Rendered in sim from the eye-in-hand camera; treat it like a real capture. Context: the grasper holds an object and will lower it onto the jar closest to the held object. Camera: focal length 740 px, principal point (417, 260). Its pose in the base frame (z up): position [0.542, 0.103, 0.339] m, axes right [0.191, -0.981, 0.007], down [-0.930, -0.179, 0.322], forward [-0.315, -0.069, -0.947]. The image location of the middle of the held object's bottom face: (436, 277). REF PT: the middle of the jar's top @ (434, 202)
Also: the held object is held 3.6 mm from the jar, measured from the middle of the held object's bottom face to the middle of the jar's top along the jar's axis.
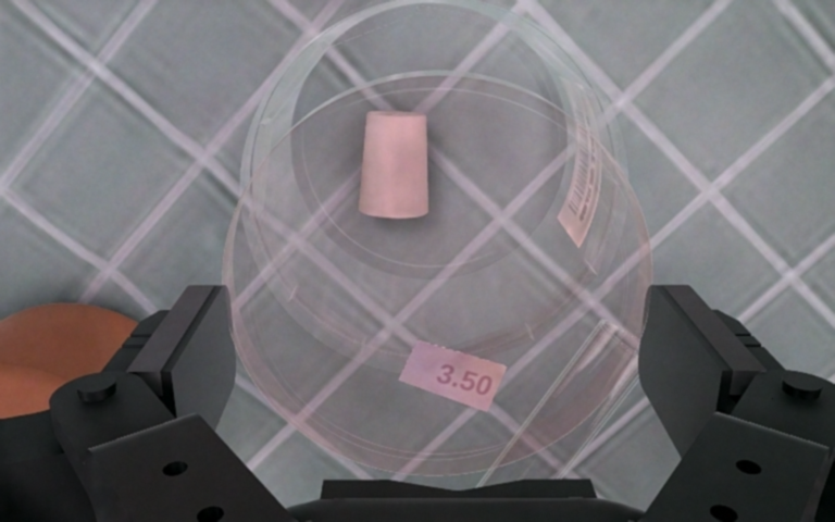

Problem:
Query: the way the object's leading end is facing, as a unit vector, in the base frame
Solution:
[0.03, 0.01, -1.00]
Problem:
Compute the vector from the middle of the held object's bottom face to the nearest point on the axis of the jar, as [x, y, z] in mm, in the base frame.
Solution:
[14.6, 3.3, 0.0]
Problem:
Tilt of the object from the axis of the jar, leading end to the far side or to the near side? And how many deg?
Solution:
Near side, 1.5°
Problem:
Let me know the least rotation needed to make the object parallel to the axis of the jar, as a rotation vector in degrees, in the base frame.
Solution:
[0, 1, 0]
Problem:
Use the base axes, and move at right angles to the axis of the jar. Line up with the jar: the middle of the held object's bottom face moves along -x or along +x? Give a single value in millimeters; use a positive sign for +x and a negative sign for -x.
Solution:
14.6
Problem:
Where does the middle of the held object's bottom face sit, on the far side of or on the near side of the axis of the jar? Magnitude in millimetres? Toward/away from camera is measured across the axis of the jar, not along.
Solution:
Far side, 14.9 mm
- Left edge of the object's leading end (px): (236, 298)
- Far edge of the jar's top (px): (450, 369)
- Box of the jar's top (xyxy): [249, 7, 619, 368]
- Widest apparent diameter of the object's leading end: 406 px
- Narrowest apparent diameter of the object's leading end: 377 px
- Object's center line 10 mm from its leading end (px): (437, 297)
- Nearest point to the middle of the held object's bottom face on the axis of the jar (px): (434, 207)
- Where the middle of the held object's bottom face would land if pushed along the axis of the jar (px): (435, 272)
